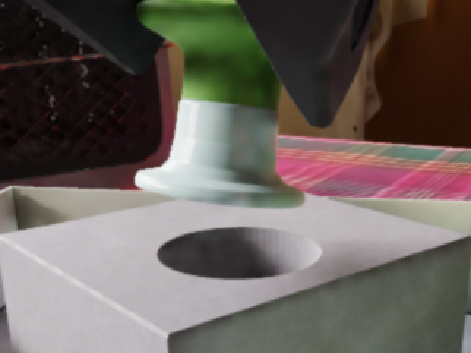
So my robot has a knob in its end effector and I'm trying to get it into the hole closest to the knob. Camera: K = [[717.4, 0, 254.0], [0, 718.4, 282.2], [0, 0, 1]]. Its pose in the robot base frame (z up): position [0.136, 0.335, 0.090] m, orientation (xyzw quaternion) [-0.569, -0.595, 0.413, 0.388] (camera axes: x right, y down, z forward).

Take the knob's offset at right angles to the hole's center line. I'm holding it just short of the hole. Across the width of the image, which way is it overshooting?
To the left.
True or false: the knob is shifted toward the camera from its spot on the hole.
True
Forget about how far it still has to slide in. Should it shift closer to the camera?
No
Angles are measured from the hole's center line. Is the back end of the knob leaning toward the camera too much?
No
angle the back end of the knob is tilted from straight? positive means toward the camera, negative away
-8°
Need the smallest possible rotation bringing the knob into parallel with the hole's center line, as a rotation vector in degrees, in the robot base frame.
[7, 8, 0]
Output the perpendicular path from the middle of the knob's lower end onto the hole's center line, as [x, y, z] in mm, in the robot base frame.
[-10.3, 2.6, 0.0]
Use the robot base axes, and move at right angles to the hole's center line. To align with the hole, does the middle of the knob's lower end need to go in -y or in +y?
+y
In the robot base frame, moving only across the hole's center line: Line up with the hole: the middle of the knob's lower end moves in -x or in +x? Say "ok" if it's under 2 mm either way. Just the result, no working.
-x
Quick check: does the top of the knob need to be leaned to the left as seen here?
Yes.
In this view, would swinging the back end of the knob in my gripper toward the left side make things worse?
No
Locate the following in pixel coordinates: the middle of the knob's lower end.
(219, 194)
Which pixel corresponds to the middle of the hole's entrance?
(239, 250)
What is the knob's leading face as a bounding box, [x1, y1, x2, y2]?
[133, 181, 304, 210]
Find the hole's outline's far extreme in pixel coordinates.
(238, 227)
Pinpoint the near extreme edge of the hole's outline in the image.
(241, 279)
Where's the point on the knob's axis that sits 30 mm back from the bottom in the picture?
(239, 22)
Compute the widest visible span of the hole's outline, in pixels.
165 px
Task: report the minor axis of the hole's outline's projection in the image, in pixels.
52 px
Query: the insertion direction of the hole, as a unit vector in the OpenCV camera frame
[0.01, 0.93, 0.36]
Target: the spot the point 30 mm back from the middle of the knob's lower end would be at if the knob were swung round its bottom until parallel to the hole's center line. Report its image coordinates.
(215, 19)
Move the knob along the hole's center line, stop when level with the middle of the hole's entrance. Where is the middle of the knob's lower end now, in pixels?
(221, 267)
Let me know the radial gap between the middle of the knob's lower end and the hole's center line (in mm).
11 mm
